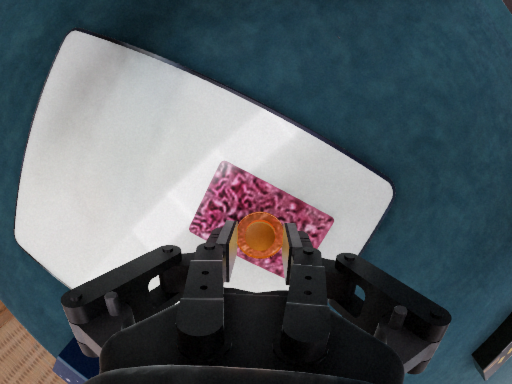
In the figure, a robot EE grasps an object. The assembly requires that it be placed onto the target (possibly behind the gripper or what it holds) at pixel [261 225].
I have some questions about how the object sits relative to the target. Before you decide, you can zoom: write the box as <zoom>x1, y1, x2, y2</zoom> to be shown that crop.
<zoom>140, 100, 420, 380</zoom>
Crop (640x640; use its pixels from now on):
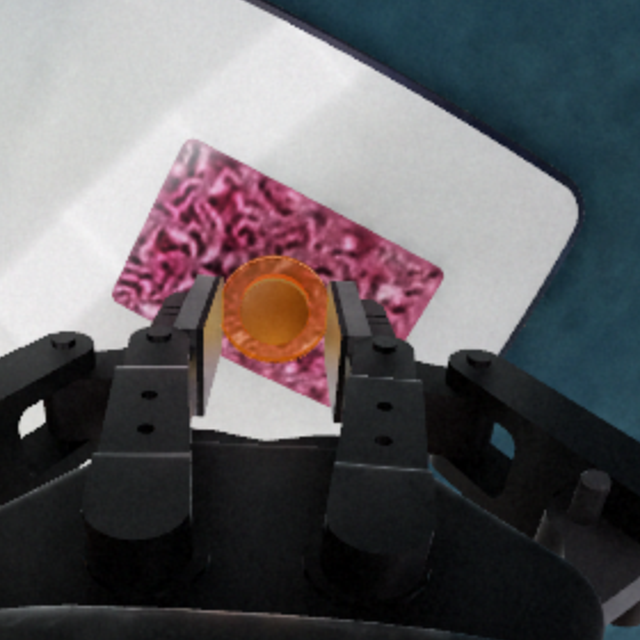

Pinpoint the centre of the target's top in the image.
(276, 287)

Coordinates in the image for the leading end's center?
(274, 306)

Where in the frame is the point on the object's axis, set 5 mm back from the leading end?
(274, 312)

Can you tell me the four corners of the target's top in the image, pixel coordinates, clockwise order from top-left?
(187, 133), (448, 271), (354, 418), (107, 298)

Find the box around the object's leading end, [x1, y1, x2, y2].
[220, 254, 328, 356]

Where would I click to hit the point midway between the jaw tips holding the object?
(273, 321)

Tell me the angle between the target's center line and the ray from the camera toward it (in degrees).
18.9

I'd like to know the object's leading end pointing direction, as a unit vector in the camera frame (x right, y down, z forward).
[0.03, -0.17, 0.98]

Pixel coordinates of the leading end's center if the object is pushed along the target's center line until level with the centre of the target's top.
(275, 286)

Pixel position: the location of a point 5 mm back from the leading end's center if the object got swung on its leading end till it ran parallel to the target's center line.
(274, 313)

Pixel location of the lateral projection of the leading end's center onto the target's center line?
(276, 308)

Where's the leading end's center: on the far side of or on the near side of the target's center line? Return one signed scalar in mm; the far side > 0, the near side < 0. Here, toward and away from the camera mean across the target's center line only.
-0.4

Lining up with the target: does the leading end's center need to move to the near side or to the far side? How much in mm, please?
0.4 mm to the far side

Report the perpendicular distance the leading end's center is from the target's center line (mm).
0.6
